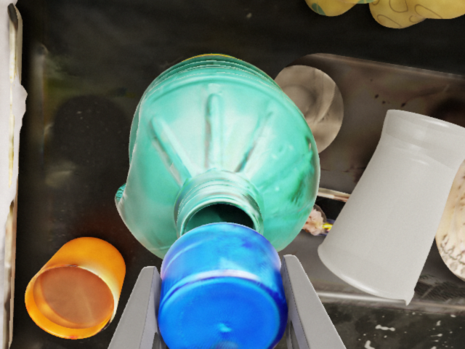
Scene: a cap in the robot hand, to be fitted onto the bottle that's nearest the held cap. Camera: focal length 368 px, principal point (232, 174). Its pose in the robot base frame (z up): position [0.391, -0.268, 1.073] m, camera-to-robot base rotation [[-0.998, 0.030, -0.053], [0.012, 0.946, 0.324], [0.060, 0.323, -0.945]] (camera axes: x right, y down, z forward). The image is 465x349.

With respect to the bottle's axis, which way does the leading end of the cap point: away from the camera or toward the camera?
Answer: Toward

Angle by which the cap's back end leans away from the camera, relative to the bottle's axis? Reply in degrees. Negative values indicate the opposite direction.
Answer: 6

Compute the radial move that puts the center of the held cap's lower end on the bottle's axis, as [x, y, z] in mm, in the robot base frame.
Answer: [-0.3, -1.9, 0.0]

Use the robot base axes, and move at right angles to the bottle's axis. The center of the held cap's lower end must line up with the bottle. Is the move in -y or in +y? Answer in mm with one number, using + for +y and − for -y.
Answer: -1.9

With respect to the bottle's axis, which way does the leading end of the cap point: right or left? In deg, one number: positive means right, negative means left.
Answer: 0

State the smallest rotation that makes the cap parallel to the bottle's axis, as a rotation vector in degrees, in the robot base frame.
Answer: [6, 0, 0]

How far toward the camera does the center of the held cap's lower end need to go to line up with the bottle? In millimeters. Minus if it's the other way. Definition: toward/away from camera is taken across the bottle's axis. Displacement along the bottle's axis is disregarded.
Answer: 1.9

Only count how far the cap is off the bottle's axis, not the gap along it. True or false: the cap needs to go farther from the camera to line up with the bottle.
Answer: False

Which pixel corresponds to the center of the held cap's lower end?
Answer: (221, 271)

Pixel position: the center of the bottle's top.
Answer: (220, 237)

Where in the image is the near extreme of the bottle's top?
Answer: (218, 199)

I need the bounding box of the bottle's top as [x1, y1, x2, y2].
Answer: [180, 200, 260, 272]

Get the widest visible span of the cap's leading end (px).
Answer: 119 px

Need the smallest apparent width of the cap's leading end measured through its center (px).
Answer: 94 px

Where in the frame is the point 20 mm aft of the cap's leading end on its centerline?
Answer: (224, 325)

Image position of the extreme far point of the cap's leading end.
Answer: (224, 315)

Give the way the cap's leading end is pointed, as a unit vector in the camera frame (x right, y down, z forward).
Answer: [-0.06, -0.42, 0.91]

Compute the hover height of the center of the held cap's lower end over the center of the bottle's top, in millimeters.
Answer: 17.3 mm

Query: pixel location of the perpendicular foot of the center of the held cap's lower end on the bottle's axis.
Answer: (222, 266)

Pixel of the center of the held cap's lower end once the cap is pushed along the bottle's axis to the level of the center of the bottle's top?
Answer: (219, 242)
